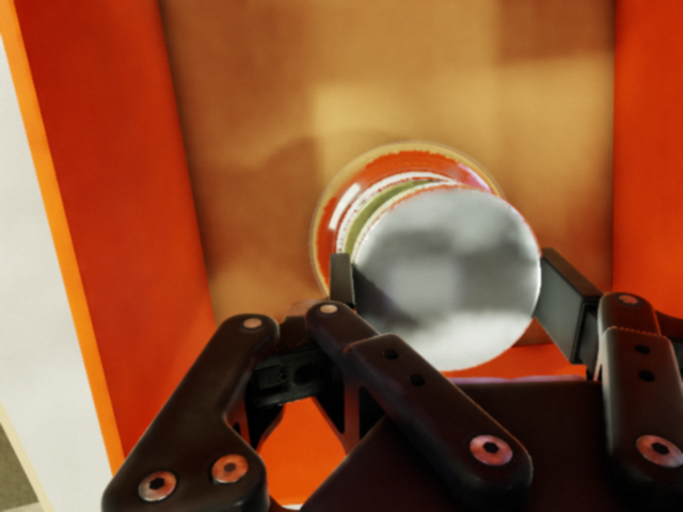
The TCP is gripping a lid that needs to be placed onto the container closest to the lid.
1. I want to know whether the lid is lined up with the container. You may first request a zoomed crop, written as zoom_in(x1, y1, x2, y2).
zoom_in(270, 90, 610, 430)
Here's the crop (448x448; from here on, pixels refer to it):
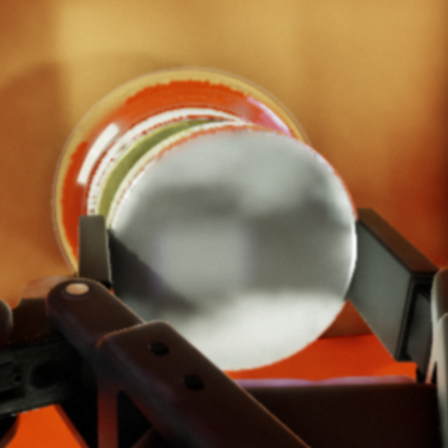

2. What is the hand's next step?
Shift the lid 7 mm left and 4 mm up in the image. Then slide it straight on.
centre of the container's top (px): [197, 224]
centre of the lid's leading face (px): [223, 241]
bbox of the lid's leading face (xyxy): [105, 121, 342, 353]
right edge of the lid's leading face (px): [343, 242]
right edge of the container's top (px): [307, 225]
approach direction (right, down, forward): [0.02, -0.22, 0.98]
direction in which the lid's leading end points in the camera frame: [0.01, -0.19, 0.98]
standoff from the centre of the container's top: 3 mm
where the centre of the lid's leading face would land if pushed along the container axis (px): [222, 239]
